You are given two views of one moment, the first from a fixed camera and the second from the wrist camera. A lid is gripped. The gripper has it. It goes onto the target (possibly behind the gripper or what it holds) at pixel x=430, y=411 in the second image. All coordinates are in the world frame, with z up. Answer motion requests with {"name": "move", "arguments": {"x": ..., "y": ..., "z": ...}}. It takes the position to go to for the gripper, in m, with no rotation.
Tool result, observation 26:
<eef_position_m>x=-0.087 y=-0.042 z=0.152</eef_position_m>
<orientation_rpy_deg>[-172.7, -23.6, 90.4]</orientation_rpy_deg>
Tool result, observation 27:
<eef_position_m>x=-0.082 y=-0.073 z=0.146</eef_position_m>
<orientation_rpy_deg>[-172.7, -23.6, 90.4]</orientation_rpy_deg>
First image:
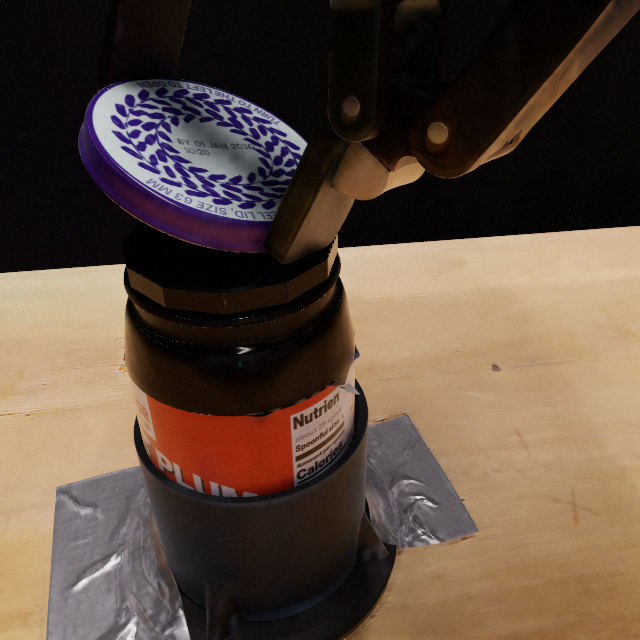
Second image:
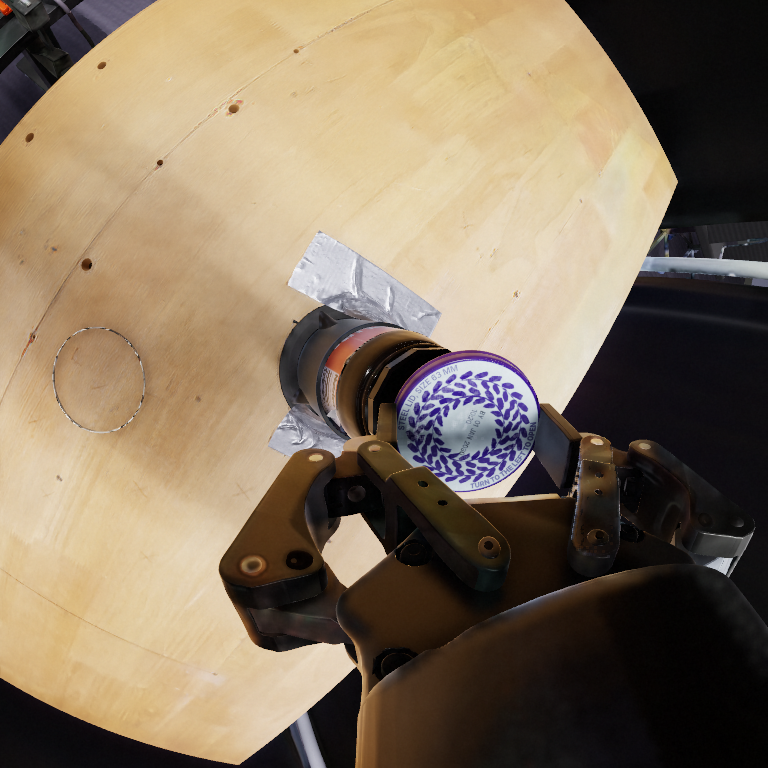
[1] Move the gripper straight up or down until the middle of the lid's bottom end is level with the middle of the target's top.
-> {"name": "move", "arguments": {"x": -0.082, "y": -0.073, "z": 0.129}}
